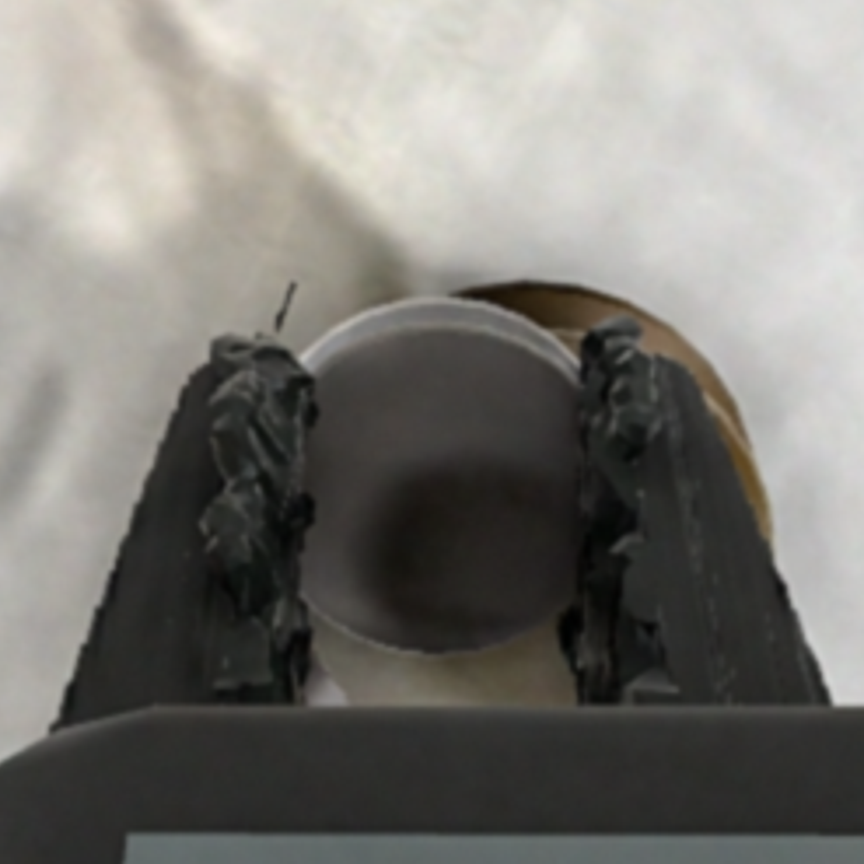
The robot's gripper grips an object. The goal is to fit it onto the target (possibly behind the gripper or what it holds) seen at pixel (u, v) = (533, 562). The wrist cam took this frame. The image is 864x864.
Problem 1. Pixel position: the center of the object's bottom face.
(437, 460)
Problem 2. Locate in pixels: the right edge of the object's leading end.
(614, 444)
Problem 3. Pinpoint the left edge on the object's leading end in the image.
(261, 477)
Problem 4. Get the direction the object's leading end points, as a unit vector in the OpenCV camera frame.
[0.04, -0.35, 0.94]
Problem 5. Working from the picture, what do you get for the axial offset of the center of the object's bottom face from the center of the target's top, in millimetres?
1.3 mm
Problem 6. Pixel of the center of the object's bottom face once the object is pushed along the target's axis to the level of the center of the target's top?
(436, 451)
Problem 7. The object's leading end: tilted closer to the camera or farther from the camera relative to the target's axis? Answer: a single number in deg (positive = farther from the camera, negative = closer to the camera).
-2
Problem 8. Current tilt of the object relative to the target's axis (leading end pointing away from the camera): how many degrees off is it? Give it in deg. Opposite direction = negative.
-2
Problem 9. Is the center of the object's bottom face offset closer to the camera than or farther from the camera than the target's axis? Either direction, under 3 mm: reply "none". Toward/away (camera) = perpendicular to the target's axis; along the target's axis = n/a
Closer
